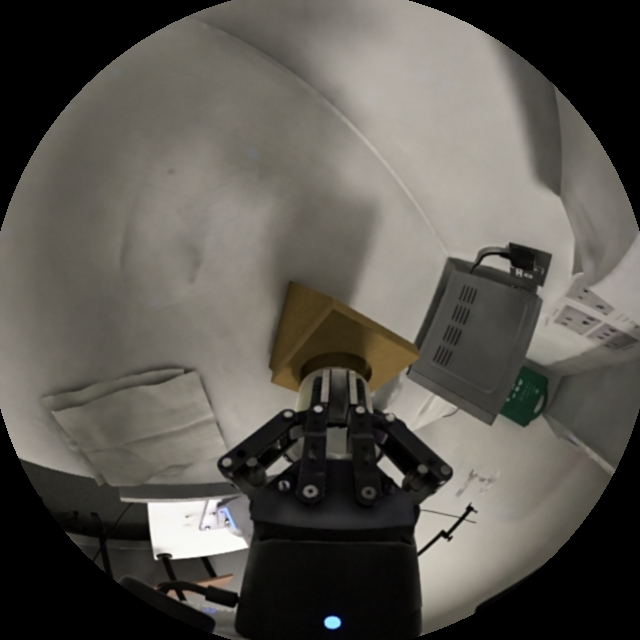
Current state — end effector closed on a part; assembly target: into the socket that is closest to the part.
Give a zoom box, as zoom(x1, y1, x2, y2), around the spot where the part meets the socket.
zoom(260, 330, 420, 490)
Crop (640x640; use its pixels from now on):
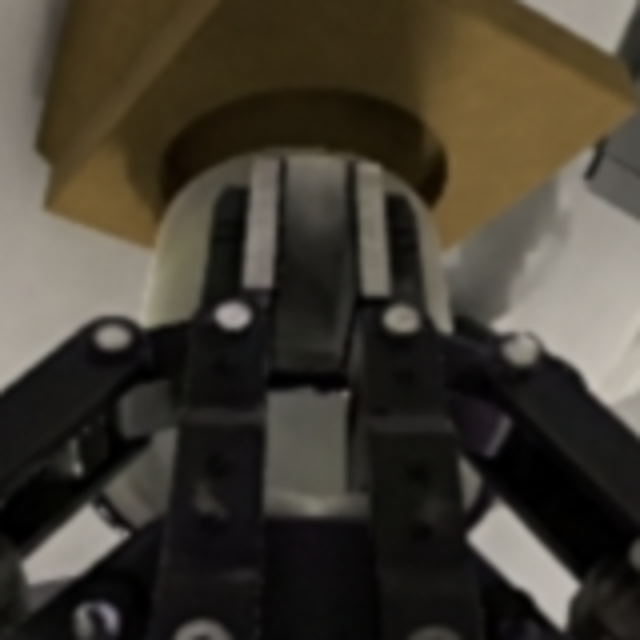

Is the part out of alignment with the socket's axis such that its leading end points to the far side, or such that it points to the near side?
Far side

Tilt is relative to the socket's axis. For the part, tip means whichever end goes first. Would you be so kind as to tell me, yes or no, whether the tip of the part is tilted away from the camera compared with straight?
Yes

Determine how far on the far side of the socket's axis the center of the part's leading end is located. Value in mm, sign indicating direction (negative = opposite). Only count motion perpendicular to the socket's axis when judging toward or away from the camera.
18.2

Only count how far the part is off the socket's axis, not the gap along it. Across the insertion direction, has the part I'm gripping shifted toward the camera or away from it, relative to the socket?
It has shifted away from the camera.

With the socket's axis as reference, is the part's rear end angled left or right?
Left

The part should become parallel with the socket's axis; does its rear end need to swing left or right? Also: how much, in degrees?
Right, 2°
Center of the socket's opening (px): (303, 184)
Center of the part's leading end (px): (298, 249)
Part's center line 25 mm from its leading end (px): (296, 314)
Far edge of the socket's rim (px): (305, 260)
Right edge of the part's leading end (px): (433, 246)
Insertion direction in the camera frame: [0.02, -0.64, 0.77]
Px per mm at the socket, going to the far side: 2.1
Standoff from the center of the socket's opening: 9.8 mm
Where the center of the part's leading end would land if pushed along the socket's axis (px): (297, 221)
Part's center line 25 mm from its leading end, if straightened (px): (300, 327)
